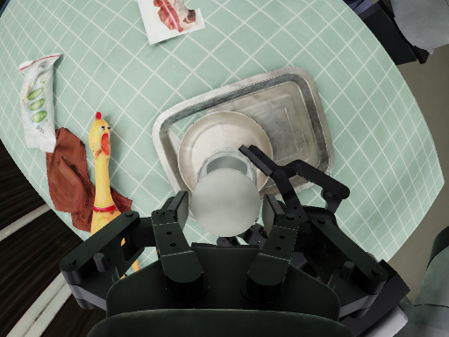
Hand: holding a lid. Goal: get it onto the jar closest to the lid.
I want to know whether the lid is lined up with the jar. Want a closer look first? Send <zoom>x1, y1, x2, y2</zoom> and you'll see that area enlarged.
<zoom>160, 120, 300, 260</zoom>
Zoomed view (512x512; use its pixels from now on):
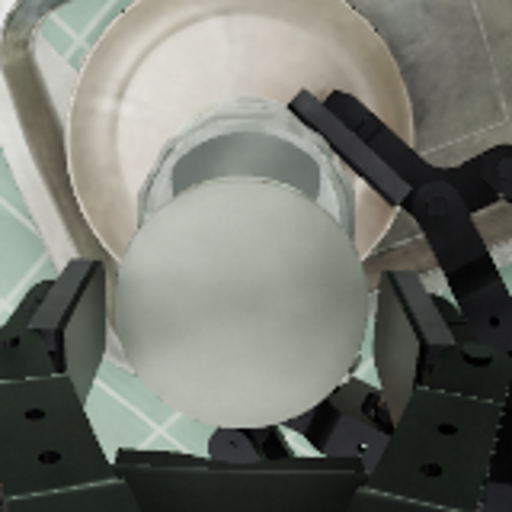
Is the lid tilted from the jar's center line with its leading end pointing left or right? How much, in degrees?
0°
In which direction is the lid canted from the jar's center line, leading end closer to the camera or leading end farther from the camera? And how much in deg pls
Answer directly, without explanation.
Farther, 11°
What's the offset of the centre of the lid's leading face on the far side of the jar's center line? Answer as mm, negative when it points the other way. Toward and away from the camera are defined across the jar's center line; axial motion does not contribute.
+15.4
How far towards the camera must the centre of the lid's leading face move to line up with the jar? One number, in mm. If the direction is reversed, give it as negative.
+15.4
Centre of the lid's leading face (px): (249, 302)
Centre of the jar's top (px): (246, 225)
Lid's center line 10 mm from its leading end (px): (249, 312)
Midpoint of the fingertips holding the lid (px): (241, 312)
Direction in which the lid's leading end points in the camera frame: [0.01, -0.05, 1.00]
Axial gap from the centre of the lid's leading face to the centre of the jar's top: 7.4 mm
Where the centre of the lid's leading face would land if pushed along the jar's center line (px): (248, 289)
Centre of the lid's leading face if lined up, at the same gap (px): (247, 235)
